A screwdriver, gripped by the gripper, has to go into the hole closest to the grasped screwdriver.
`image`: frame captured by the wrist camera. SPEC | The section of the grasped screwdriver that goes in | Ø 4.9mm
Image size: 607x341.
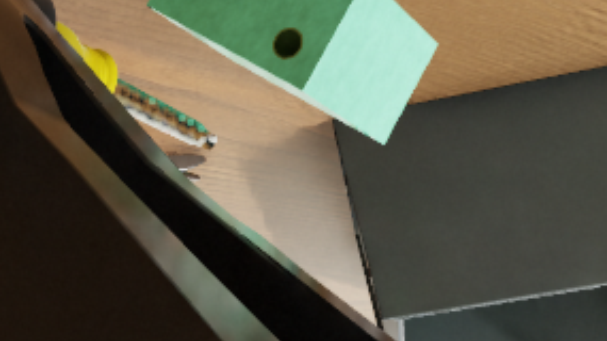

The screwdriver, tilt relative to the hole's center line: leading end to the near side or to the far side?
Far side

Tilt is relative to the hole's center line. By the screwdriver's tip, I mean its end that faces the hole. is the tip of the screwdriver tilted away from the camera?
yes

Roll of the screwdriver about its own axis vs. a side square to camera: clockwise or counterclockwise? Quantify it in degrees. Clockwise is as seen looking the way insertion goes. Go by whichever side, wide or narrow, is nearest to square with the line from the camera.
Can't tell exactly from this view: somewhere between 20.0 degrees clockwise and 9.0 degrees counterclockwise. A closer look or another angle would help.
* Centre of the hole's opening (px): x=287, y=43
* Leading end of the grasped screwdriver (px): x=214, y=143
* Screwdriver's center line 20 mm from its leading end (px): x=169, y=120
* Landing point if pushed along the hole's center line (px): x=255, y=163
